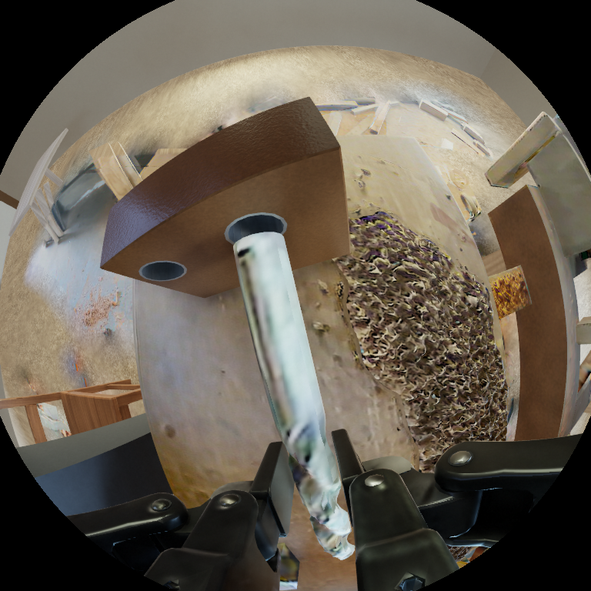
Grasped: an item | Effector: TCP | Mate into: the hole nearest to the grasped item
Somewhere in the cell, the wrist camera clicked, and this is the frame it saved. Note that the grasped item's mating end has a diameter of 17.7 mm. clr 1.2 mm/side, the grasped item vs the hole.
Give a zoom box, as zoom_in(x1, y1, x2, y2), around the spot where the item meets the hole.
zoom_in(60, 110, 390, 440)
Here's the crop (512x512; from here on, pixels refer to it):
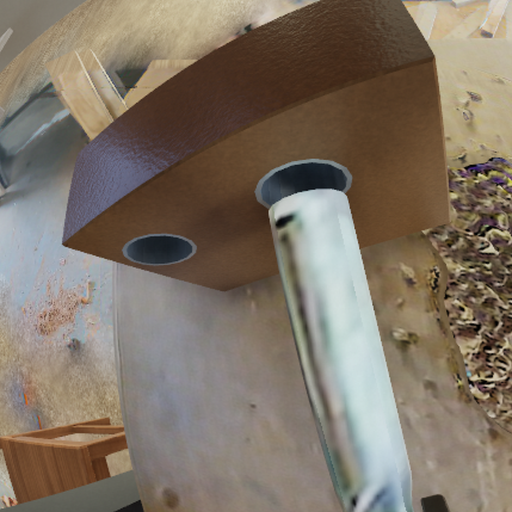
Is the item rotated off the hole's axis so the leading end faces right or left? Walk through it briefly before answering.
Leading end at (307, 206)
50 mm back along its center line: (358, 427)
If it were straight, that would be at (353, 436)
The difference has a component of 6.9 px right
At about 4.82 px/mm, that's 6.9 / 4.82 = 1.4 mm
Its back end leans asin(1.4 / 50) = 2° that way, so its leading end points left
Answer: left
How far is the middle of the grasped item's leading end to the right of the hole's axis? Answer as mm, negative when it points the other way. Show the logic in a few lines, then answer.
Leading end at (307, 206), hole at (304, 188)
Gap along the axis ≈ 4.9 mm
Pushed straight in, it lands at (304, 187)
Its miss has a component of 0.9 px right
Scale that way ≈ 4.35 px/mm
Offset = 0.9 / 4.35 = 0.2 mm
Answer: +0.2
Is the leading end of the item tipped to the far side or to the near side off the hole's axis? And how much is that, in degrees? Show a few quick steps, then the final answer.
If it were straight, the item would be seen about 62° from end-on
It's seen about 70° from end-on
Its back end leans 70 - 62 = 8° to the far side, so its leading end points to the near side
Answer: near side, 8°
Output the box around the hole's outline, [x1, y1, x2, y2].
[260, 162, 346, 209]
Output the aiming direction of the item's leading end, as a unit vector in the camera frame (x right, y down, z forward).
[-0.23, -0.97, 0.08]
